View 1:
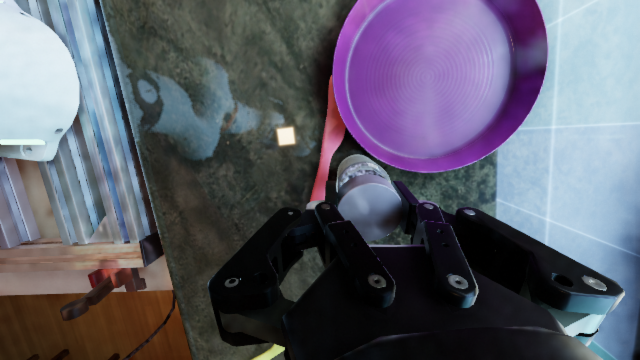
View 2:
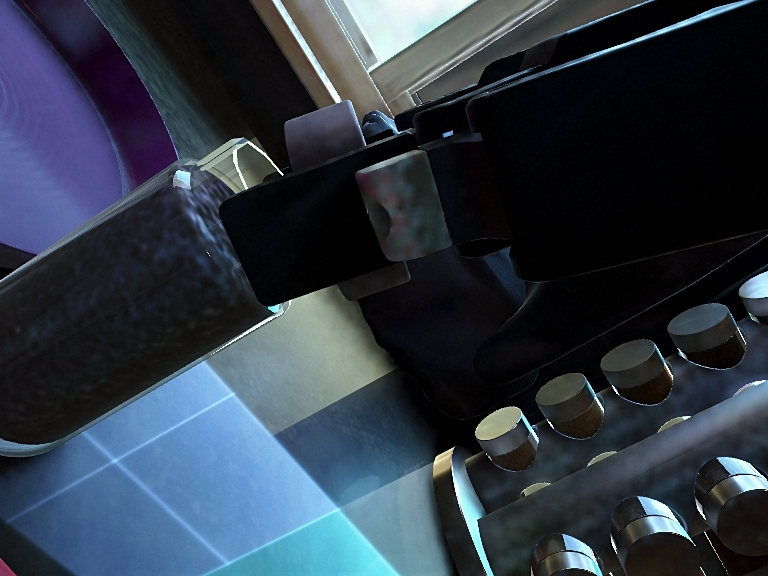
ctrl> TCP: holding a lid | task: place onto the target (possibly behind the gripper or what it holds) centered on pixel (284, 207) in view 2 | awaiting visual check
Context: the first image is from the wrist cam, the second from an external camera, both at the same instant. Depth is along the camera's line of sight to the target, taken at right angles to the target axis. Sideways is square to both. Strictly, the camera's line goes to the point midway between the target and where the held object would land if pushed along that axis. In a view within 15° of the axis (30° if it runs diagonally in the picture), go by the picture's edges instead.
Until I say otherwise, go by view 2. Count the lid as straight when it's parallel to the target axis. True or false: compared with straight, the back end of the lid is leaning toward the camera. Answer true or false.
false
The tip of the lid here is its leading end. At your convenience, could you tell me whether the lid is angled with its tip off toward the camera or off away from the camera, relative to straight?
Toward
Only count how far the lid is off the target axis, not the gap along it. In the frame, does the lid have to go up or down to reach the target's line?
It has to go up in the frame.
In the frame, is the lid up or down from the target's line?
It's down from the line in the frame.
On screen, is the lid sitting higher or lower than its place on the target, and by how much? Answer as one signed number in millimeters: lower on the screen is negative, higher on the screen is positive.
-5 mm
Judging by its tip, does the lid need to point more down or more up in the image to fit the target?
down
